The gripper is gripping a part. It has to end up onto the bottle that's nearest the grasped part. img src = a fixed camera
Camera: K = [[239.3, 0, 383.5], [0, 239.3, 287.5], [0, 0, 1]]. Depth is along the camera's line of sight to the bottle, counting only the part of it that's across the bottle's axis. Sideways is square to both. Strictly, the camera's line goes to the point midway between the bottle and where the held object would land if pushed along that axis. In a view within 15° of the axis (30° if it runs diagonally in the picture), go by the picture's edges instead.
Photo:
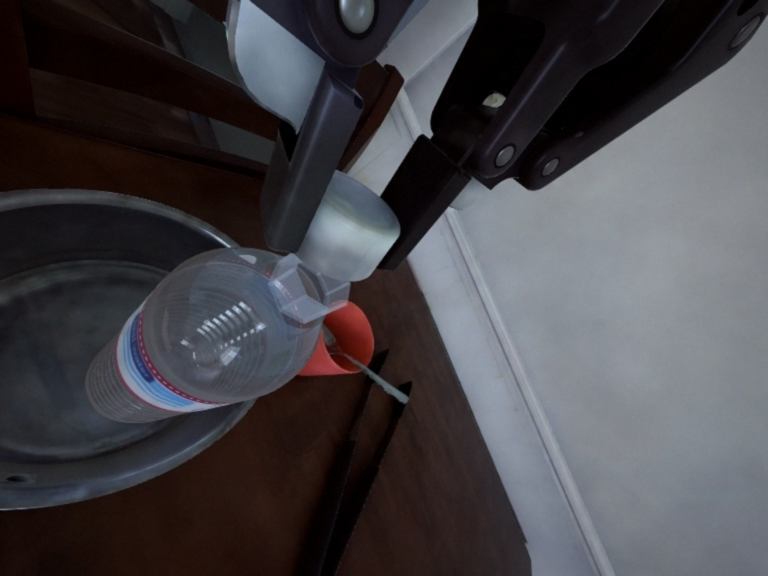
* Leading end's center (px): (331,244)
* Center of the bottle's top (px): (324,277)
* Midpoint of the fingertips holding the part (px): (329,242)
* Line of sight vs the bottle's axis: 49°
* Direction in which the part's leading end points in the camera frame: [-0.55, 0.63, 0.55]
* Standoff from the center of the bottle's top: 9.3 mm
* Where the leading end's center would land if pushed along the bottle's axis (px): (312,257)
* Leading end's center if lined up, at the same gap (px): (344,266)
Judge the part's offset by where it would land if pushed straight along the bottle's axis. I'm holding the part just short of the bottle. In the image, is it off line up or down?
up
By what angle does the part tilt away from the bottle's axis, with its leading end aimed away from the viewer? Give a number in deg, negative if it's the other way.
0
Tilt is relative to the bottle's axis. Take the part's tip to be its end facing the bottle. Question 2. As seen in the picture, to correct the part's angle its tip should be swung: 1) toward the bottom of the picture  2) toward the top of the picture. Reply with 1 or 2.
2
